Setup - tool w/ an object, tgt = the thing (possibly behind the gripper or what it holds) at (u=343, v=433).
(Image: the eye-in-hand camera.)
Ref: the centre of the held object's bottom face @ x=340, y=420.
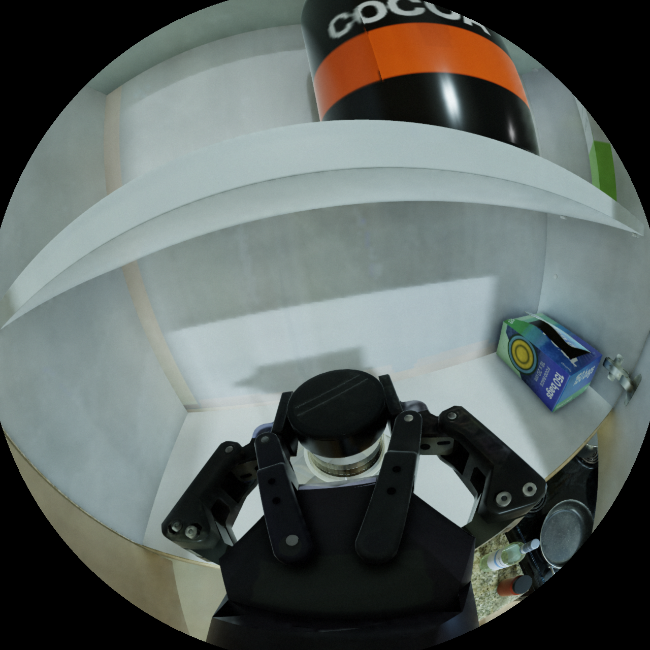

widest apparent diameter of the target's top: 80 px
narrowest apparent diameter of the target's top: 61 px
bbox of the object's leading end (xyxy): [296, 391, 387, 459]
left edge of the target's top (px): x=303, y=438
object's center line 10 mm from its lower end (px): x=337, y=409
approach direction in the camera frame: [0.15, 0.89, 0.43]
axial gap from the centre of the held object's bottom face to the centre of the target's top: 9.2 mm
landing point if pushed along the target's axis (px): x=342, y=430
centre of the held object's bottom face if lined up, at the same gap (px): x=342, y=423
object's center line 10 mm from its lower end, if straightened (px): x=339, y=409
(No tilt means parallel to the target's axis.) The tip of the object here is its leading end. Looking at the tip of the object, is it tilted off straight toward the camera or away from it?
Toward
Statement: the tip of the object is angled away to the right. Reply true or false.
true
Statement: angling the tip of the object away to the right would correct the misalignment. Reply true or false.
false
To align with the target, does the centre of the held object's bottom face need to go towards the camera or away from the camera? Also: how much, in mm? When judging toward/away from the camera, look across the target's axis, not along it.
2.5 mm towards
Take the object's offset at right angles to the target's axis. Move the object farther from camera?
No
